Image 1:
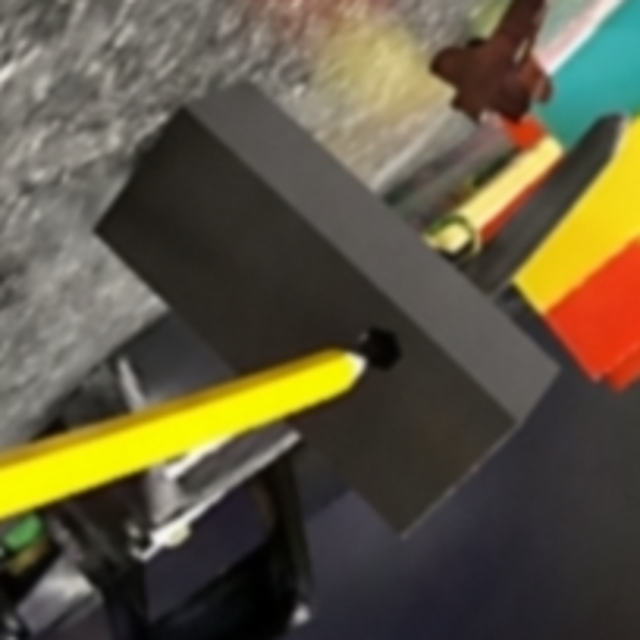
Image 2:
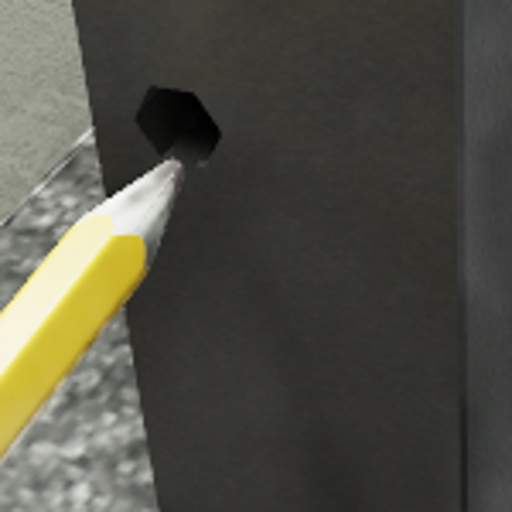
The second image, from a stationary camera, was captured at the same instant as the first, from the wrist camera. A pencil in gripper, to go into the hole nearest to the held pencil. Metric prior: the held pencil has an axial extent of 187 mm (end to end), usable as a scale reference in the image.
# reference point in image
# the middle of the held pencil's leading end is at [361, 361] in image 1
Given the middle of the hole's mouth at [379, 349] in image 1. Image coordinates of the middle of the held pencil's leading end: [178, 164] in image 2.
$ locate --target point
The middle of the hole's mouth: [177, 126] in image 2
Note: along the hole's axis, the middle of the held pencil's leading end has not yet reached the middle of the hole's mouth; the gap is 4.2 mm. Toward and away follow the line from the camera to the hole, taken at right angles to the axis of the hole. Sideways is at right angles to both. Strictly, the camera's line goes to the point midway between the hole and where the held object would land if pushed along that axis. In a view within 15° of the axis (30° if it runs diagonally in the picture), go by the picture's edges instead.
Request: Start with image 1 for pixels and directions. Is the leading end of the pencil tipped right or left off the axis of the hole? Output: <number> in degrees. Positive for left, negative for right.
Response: -4.3
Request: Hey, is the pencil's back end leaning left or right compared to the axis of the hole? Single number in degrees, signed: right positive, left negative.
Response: -4.3
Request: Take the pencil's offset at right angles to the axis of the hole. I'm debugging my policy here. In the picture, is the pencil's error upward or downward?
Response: Downward
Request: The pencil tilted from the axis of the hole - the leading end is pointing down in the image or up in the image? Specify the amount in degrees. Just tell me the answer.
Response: Down, 9.3°
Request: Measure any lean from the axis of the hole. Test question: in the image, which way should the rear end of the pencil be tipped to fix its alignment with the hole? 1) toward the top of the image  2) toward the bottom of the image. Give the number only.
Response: 2
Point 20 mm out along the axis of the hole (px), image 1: [338, 386]
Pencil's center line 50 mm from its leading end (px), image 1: [224, 411]
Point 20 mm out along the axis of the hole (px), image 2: [62, 262]
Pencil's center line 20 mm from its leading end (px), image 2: [48, 329]
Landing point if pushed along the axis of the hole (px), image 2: [200, 138]
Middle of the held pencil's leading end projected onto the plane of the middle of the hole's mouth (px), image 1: [370, 354]
